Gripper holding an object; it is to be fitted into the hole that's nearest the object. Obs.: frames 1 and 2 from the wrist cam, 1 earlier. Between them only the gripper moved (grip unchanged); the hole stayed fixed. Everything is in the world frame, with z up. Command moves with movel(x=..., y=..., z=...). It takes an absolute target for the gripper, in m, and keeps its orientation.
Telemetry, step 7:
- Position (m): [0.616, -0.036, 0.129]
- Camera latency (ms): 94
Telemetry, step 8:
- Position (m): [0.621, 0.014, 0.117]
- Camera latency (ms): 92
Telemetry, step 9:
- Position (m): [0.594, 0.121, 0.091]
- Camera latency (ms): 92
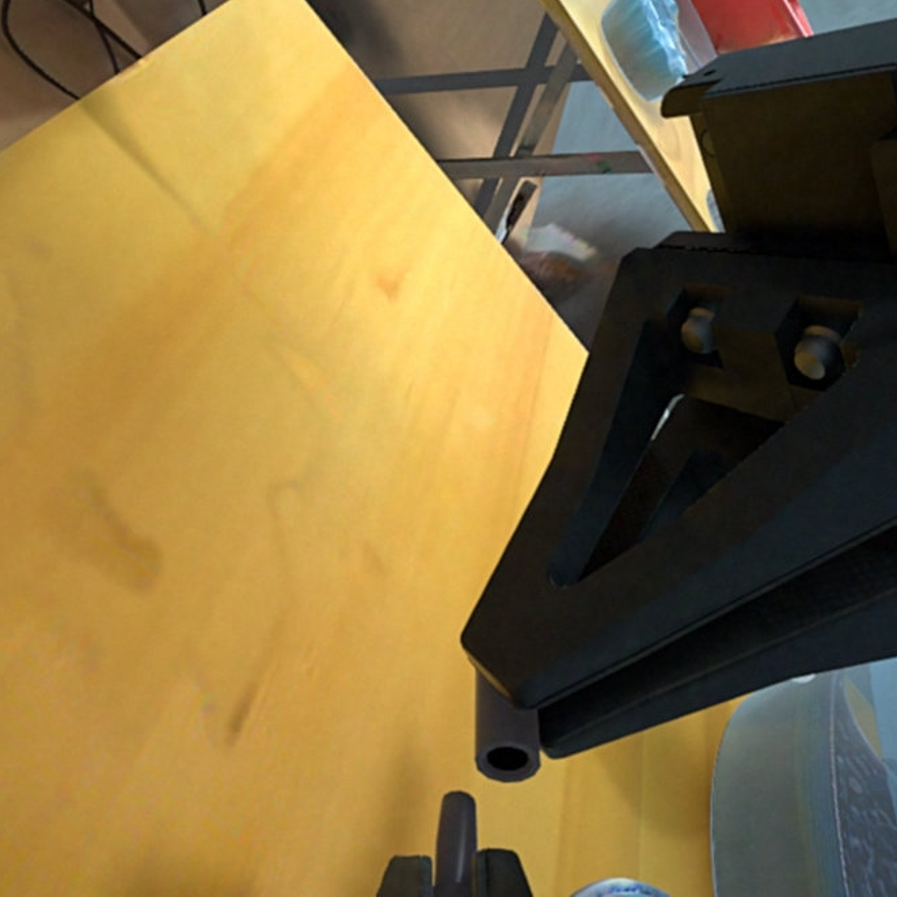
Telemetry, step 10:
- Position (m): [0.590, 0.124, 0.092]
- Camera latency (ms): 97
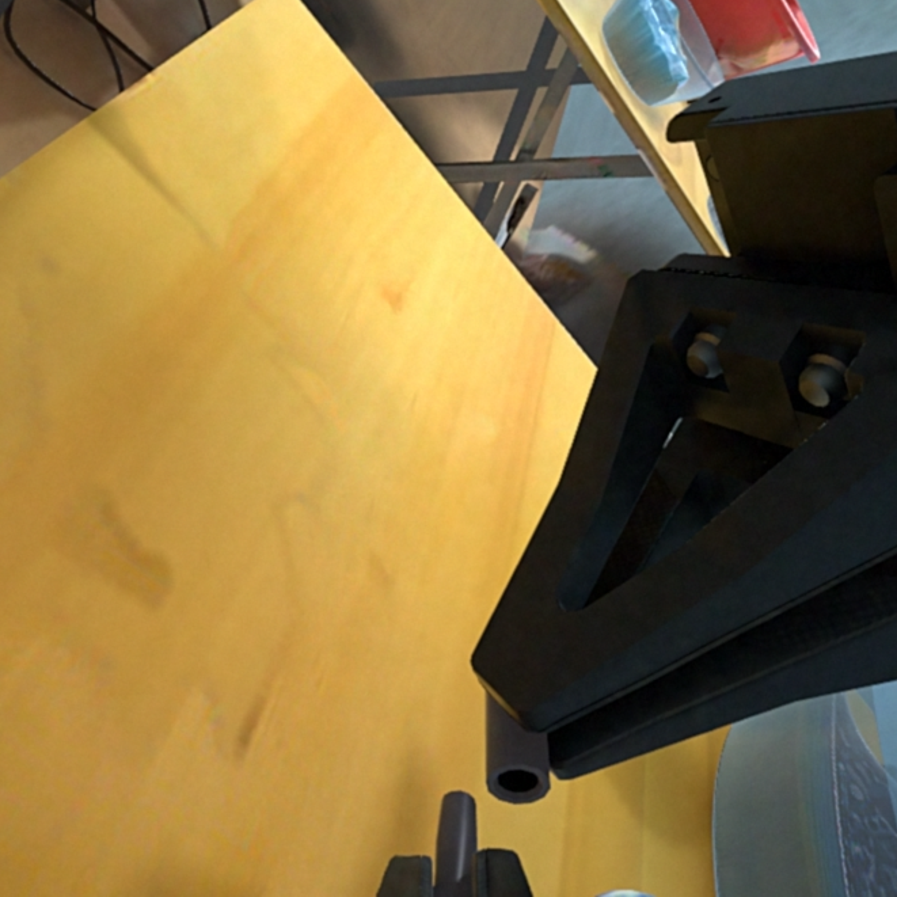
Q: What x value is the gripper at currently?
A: 0.590
